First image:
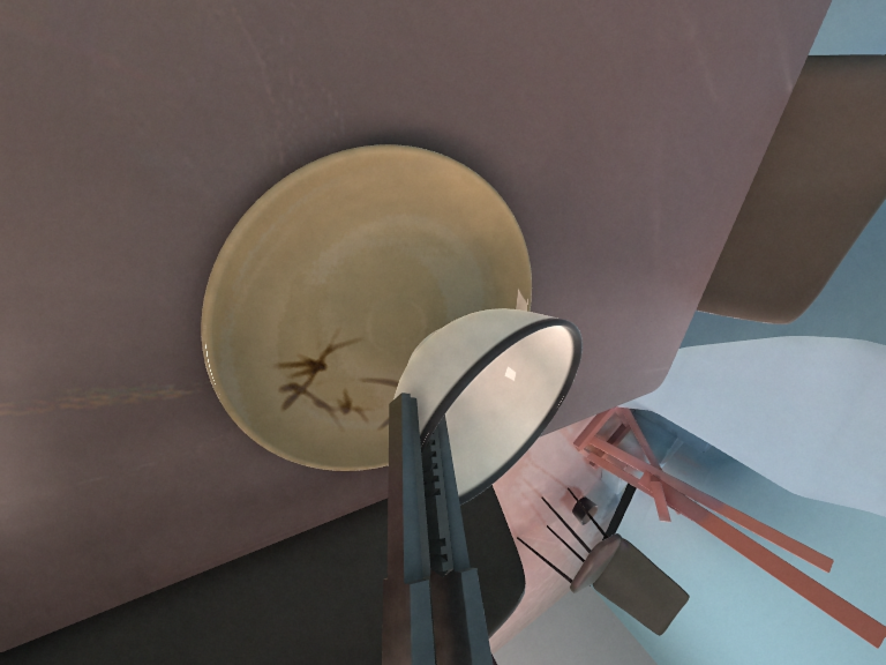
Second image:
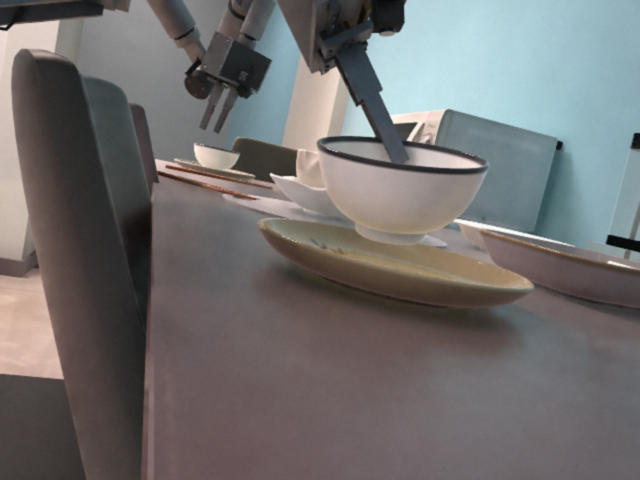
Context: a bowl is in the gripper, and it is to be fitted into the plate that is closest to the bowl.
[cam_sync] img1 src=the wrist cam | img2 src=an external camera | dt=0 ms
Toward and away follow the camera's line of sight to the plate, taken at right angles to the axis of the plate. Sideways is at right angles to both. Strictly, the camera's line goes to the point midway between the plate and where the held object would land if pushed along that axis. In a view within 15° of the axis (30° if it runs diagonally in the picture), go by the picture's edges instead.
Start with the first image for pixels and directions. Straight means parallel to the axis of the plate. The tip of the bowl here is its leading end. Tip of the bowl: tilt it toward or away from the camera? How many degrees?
Away, 12°
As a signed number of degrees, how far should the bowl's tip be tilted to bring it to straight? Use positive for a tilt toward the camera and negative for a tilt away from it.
-12°
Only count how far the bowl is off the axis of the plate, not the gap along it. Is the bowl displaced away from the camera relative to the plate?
Yes
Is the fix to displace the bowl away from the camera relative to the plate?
No
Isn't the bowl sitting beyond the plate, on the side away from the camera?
Yes
